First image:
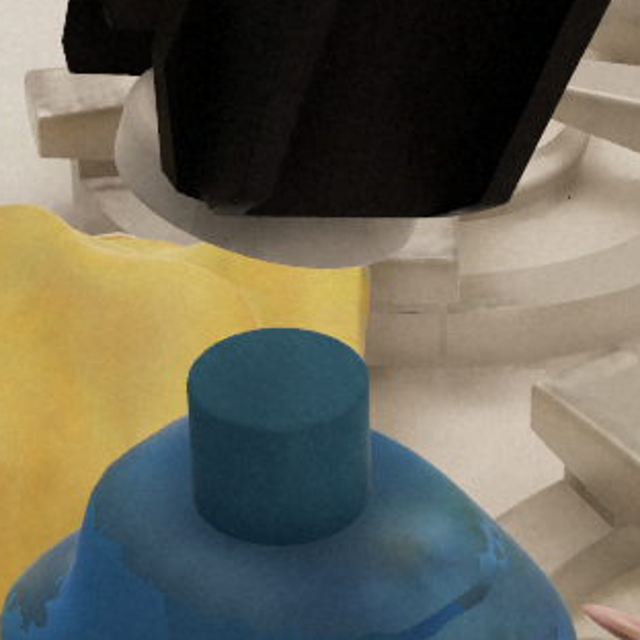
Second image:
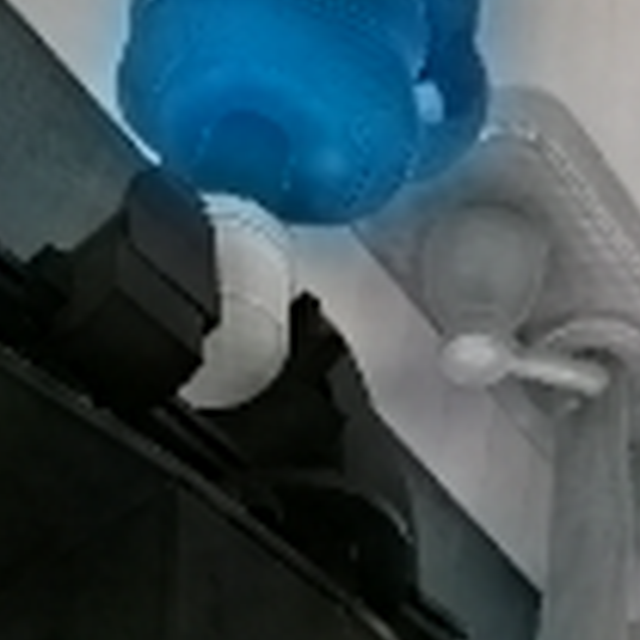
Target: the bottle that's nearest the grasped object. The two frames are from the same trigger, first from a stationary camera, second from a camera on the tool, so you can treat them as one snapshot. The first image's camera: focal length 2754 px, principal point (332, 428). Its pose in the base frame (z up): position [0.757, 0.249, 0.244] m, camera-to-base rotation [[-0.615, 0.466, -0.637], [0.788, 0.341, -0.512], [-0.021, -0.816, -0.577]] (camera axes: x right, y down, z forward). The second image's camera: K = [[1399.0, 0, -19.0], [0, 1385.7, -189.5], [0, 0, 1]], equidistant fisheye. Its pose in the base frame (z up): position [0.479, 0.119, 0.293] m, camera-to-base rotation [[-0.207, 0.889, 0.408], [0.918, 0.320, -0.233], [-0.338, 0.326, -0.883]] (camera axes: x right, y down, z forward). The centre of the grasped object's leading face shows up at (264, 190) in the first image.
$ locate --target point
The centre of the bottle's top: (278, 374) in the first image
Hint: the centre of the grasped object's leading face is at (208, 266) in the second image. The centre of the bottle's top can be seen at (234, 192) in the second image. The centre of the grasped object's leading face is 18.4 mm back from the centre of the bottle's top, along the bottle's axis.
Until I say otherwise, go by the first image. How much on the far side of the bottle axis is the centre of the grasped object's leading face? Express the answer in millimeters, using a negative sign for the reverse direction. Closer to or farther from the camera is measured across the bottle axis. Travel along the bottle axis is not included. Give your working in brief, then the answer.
The first image: leading end at (264, 190), bottle at (278, 374)
The second image: leading end at (208, 266), bottle at (234, 192)
Let g be the gap along the axis, d the offset away from the first image's camera, and s the offset to the right in the first image
s ≈ -0.5 mm
In the first image it looks 14.8 mm out along the axis: 0.83 g + 0.56 d = 14.8
In the second image it looks 11.6 mm out along the axis: 0.59 g - 0.64 d - 0.49 s = 11.6
Solving: g = 18.4 mm, d = -0.8 mm
=> -0.8
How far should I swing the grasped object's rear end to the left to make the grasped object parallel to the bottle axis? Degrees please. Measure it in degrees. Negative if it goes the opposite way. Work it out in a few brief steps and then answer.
Leading end at (264, 190)
10 mm back along its center line: (296, 79)
If it were straight, that would be at (259, 79)
The difference has a component of 36.1 px to the right
At about 12.81 px/mm, that's 36.1 / 12.81 = 2.8 mm
Its rear end leans asin(2.8 / 10) = 16° that way, so its leading end points to the left
=> 16
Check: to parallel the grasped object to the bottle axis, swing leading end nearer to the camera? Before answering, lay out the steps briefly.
If it were straight, the grasped object would be seen about 60° from end-on
It's seen about 64° from end-on
Its rear end leans 64 - 60 = 4° further from the camera, so its leading end points nearer to the camera
=> no
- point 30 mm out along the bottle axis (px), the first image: (265, 55)
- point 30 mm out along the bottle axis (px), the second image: (192, 310)
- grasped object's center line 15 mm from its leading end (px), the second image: (212, 318)
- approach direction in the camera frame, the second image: [0.34, -0.33, 0.88]
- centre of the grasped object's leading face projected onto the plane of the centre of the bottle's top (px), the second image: (232, 196)
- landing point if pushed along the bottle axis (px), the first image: (272, 379)
